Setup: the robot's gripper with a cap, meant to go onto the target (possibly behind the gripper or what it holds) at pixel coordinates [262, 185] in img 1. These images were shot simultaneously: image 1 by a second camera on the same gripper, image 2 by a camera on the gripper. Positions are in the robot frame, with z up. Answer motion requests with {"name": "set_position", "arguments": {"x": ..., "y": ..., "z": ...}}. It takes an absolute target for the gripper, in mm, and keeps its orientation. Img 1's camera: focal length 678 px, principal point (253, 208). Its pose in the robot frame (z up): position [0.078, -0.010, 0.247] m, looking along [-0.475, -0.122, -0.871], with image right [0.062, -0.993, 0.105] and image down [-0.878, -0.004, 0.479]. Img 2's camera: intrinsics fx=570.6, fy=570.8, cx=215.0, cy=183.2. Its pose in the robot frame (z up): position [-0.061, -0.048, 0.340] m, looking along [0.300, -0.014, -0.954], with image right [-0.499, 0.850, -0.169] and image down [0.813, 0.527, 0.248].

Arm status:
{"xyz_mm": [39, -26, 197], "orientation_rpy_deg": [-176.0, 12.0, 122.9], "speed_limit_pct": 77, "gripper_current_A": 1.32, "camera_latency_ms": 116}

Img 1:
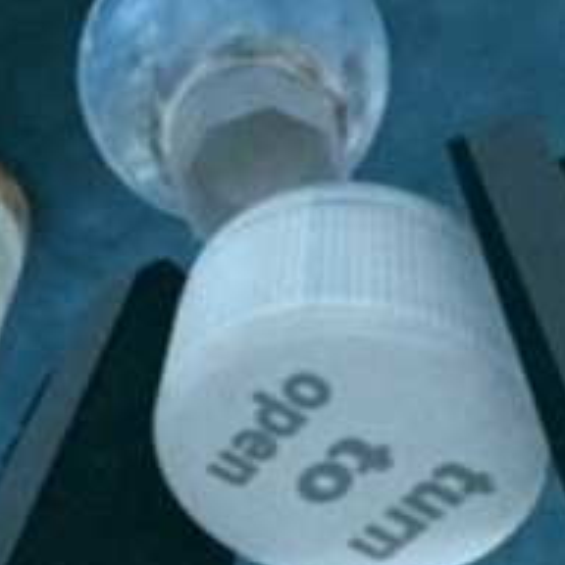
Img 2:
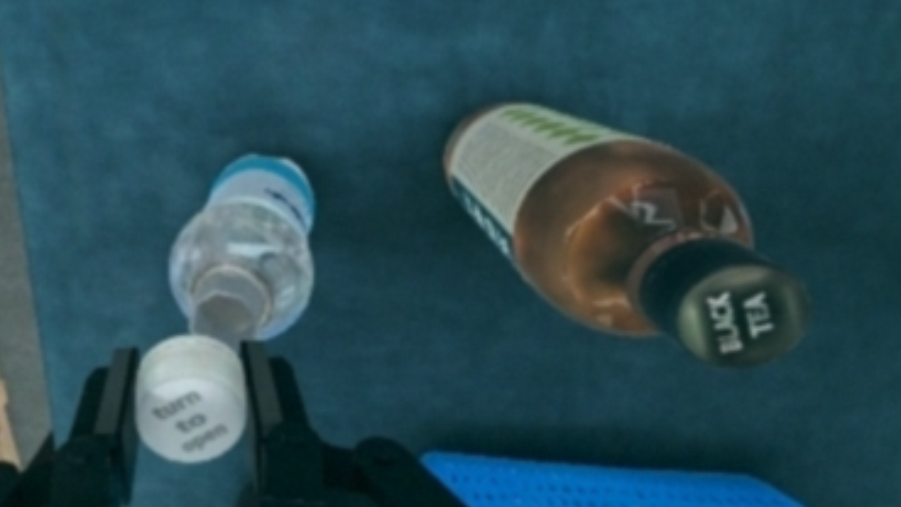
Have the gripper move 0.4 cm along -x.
{"name": "set_position", "arguments": {"x": 35, "y": -26, "z": 197}}
